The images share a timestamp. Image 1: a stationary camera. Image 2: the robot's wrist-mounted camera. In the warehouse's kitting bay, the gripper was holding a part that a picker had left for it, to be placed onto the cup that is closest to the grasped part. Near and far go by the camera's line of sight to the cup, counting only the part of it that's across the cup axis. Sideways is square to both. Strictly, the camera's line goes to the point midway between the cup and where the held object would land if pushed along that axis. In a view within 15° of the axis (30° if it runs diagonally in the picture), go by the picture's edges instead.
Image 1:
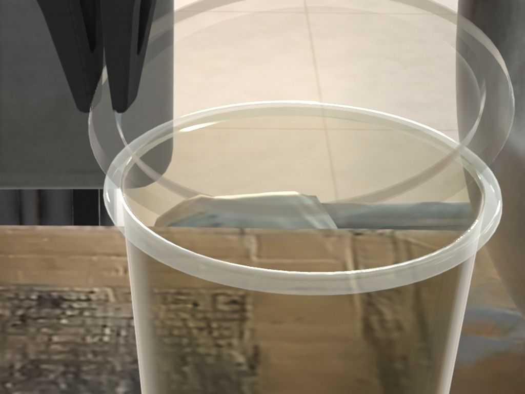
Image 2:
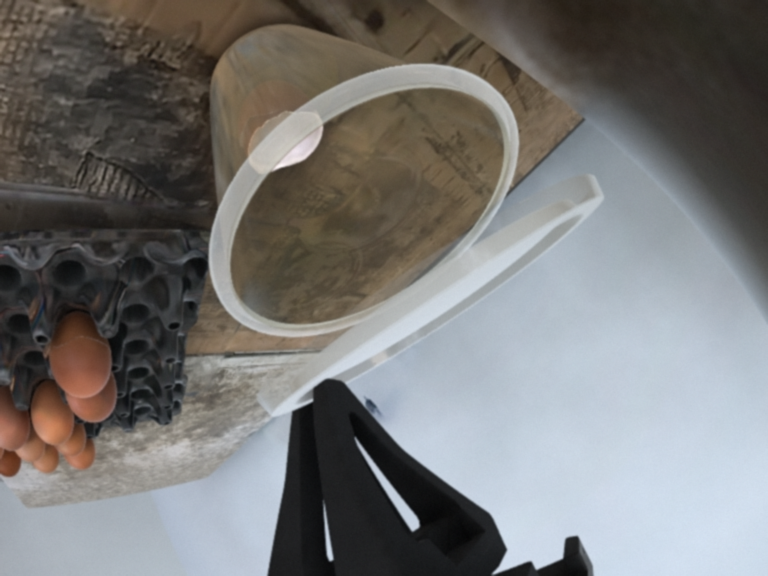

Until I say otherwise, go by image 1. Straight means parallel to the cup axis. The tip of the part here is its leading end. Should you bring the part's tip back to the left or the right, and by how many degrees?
The left, 5°
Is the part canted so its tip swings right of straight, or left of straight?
Right
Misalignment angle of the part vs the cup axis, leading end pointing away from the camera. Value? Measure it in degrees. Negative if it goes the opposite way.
11
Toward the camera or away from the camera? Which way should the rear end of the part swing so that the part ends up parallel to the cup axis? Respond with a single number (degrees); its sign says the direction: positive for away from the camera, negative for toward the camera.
11
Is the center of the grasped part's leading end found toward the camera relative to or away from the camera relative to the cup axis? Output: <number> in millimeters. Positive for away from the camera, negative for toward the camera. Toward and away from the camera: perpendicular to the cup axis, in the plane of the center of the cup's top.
-4.2
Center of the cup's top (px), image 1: [303, 181]
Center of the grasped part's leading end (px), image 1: [300, 105]
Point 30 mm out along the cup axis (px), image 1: [307, 80]
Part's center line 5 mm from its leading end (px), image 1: [299, 90]
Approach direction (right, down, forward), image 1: [-0.03, 0.89, 0.46]
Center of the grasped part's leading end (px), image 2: [435, 302]
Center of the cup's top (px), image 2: [389, 236]
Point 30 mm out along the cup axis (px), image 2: [445, 312]
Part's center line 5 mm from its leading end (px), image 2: [444, 316]
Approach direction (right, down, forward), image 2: [-0.50, -0.76, 0.42]
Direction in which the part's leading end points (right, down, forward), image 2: [-0.52, -0.82, 0.22]
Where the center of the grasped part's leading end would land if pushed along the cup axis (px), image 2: [392, 243]
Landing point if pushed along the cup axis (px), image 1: [296, 187]
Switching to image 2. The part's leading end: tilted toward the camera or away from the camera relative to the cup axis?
Toward
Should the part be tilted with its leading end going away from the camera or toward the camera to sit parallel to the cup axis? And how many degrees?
Away, 12 degrees
